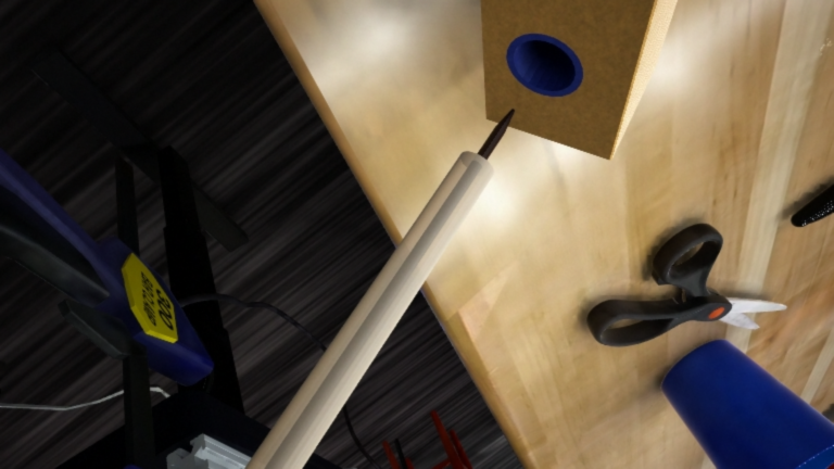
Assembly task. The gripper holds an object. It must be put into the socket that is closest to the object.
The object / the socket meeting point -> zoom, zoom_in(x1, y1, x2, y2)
zoom_in(370, 0, 630, 260)
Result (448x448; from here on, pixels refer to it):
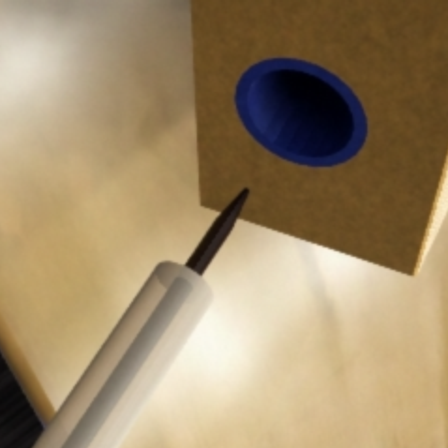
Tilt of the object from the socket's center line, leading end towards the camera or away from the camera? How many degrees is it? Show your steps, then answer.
Leading end at [246, 190]
30 mm back along its center line: [124, 372]
If it were straight, that would be at [138, 376]
The difference has a component of 3.7 px away from the camera
At about 3.44 px/mm, that's 3.7 / 3.44 = 1.1 mm
Its back end leans asin(1.1 / 30) = 2° that way, so its leading end points towards the camera
Answer: towards, 2°
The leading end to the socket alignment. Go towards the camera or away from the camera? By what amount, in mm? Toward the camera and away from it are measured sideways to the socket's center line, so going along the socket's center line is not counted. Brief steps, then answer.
Leading end at [246, 190], socket at [299, 115]
Gap along the axis ≈ 6.0 mm
Pushed straight in, it lands at [266, 156]
Its miss has a component of 52.0 px away from the camera
Scale that way ≈ 5.45 px/mm
Offset = 52.0 / 5.45 = 9.5 mm
Answer: towards, 9.5 mm
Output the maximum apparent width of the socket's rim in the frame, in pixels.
113 px
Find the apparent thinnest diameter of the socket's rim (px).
80 px
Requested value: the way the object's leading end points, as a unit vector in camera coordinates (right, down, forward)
[0.53, -0.78, 0.31]
